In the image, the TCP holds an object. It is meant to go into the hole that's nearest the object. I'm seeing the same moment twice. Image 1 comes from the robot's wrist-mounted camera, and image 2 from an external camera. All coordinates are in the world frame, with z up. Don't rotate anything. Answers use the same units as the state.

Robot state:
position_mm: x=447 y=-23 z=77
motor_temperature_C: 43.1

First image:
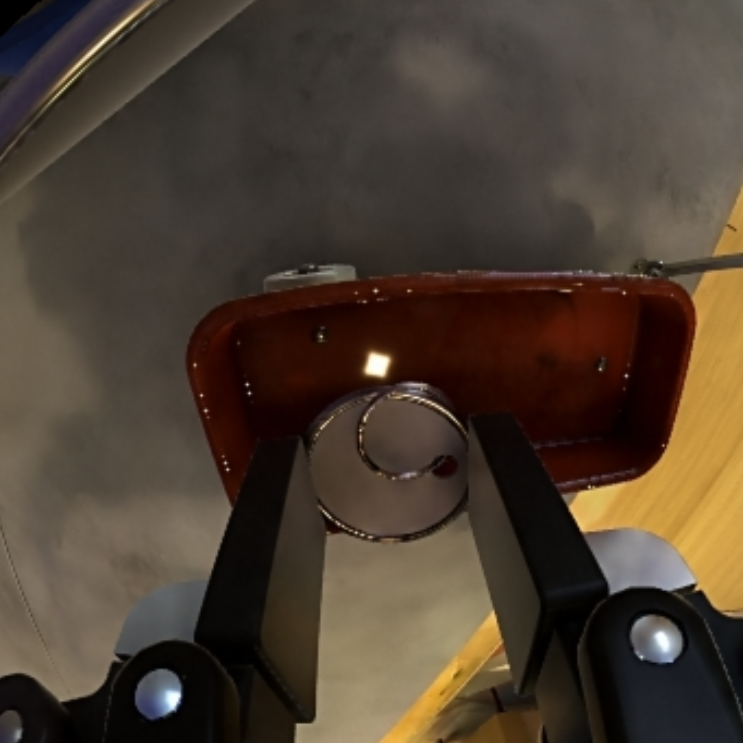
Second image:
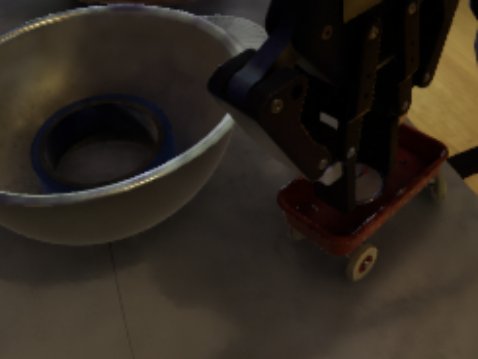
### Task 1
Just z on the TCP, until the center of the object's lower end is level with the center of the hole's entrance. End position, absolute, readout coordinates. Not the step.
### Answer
x=447 y=-23 z=71
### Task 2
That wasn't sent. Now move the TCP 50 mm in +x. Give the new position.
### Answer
x=497 y=-23 z=77
